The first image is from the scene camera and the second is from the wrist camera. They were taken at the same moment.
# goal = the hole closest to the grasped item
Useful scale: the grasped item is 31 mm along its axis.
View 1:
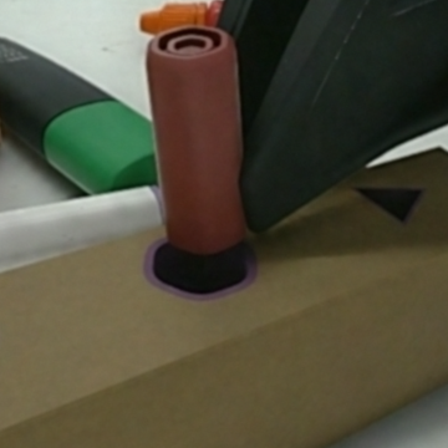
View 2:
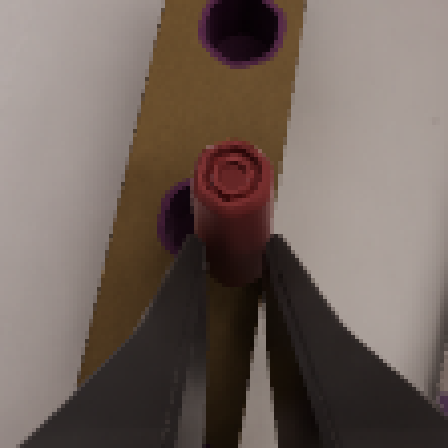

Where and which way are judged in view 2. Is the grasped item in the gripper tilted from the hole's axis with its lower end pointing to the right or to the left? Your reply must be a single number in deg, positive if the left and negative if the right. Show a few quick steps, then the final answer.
Lower end at (234, 250)
30 mm back along its center line: (232, 175)
If it were straight, that would be at (235, 203)
The difference has a component of 1.7 px to the left
At about 7.17 px/mm, that's 1.7 / 7.17 = 0.2 mm
Its upper end leans asin(0.2 / 30) = 0° that way
Answer: 0
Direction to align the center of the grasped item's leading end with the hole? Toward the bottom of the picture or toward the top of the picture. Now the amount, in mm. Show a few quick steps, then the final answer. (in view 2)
Lower end at (234, 250), hole at (206, 221)
Gap along the axis ≈ 1.2 mm
Pushed straight in, it lands at (234, 251)
Its miss has a component of 31.2 px toward the bottom of the picture
Scale that way ≈ 5.89 px/mm
Offset = 31.2 / 5.89 = 5.3 mm
Answer: 5.3 mm up
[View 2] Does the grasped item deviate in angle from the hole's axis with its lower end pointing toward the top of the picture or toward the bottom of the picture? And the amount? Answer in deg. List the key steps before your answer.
Lower end at (234, 250)
30 mm back along its center line: (232, 175)
If it were straight, that would be at (235, 203)
The difference has a component of 28.9 px toward the top of the picture
At about 7.04 px/mm, that's 28.9 / 7.04 = 4.1 mm
Its upper end leans asin(4.1 / 30) = 8° that way, so its lower end points toward the bottom of the picture
Answer: 8 deg down
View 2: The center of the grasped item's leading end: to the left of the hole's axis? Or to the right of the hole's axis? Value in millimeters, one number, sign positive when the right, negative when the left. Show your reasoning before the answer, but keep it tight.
Lower end at (234, 250), hole at (206, 221)
Gap along the axis ≈ 1.2 mm
Pushed straight in, it lands at (234, 251)
Its miss has a component of 27.8 px to the right
Scale that way ≈ 5.84 px/mm
Offset = 27.8 / 5.84 = 4.8 mm
Answer: +4.8
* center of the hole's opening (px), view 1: (200, 262)
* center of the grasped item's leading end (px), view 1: (206, 228)
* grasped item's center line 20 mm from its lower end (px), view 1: (196, 114)
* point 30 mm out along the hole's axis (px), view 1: (206, 64)
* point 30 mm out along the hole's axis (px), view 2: (200, 169)
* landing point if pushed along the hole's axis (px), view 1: (206, 235)
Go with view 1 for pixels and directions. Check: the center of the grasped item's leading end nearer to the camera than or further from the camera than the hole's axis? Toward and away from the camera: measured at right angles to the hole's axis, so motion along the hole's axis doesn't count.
further
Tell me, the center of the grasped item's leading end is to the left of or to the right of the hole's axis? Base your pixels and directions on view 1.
right
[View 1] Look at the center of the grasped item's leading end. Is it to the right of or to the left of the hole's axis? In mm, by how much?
0.7 mm right
